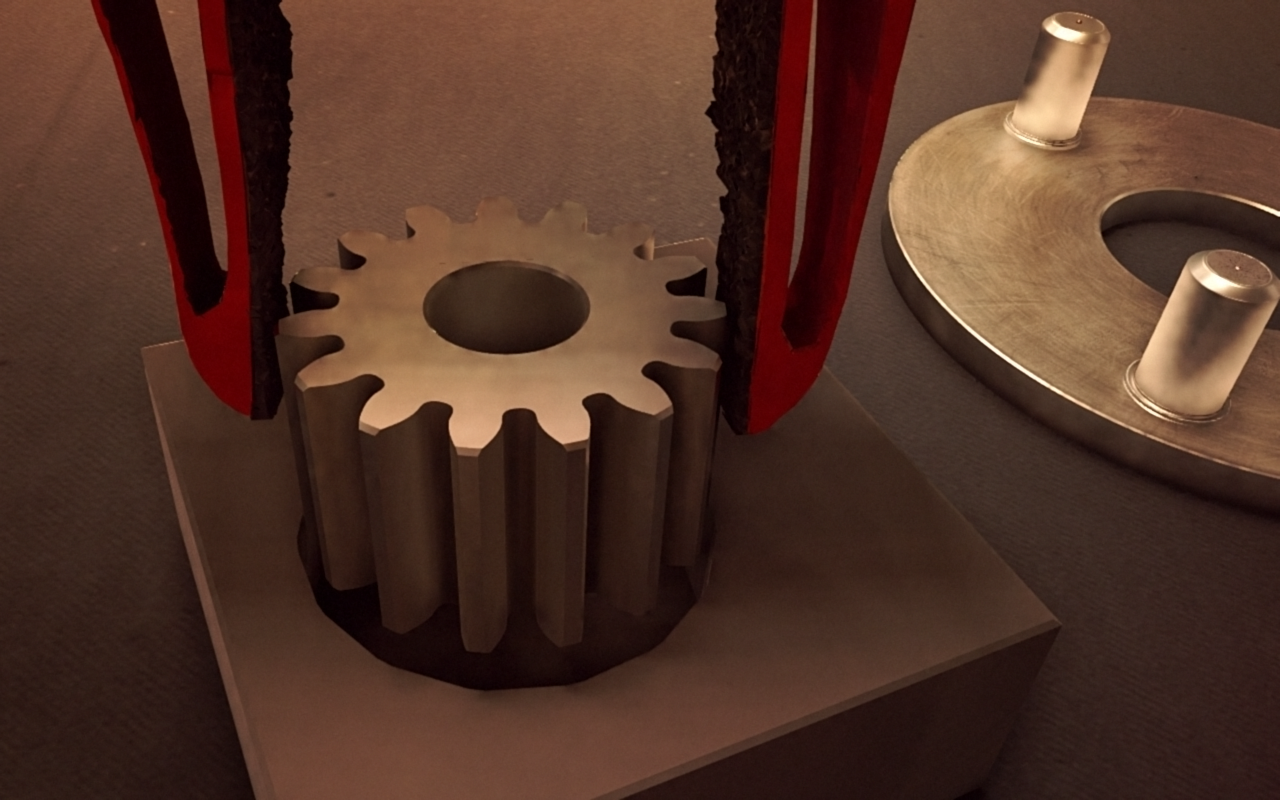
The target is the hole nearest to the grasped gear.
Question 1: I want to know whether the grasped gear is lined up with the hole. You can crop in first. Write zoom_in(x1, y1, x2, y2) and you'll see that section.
zoom_in(20, 50, 770, 800)
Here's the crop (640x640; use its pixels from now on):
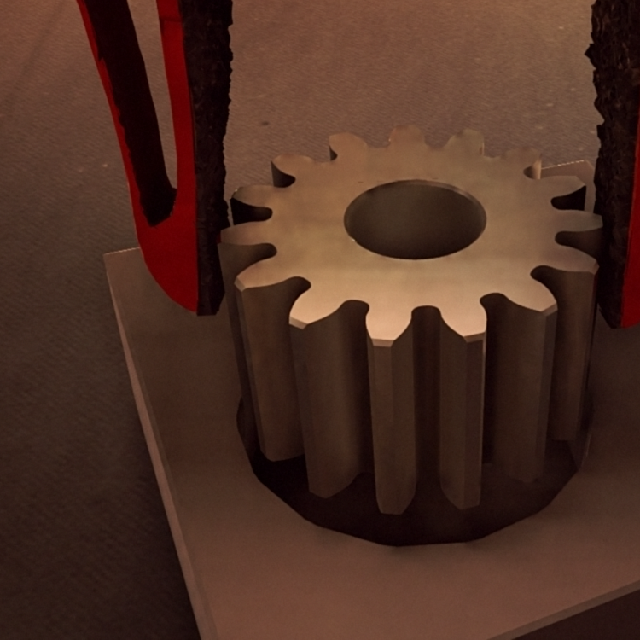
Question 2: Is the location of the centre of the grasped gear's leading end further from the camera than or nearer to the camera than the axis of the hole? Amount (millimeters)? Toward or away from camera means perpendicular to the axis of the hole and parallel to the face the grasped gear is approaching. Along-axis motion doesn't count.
nearer, 2 mm
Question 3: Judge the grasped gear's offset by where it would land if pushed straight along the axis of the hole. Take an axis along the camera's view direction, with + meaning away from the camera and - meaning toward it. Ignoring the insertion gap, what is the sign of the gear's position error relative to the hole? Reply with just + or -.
-
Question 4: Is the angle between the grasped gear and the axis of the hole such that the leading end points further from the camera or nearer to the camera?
nearer
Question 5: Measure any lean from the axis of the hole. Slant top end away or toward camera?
toward
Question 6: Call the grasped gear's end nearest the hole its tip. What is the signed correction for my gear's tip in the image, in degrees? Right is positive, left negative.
-2°
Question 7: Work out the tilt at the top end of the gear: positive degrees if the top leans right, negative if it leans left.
-2°
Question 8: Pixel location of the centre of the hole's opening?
(419, 399)
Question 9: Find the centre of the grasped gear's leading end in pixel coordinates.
(418, 384)
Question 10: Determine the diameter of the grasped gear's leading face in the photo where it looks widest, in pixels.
339 px
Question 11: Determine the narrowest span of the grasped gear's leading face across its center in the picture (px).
234 px
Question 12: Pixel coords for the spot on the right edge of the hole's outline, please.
(593, 403)
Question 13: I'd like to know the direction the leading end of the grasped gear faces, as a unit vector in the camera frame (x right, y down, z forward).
[-0.05, 0.78, 0.62]
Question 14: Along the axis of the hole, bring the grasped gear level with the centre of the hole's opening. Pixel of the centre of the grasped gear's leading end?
(417, 412)
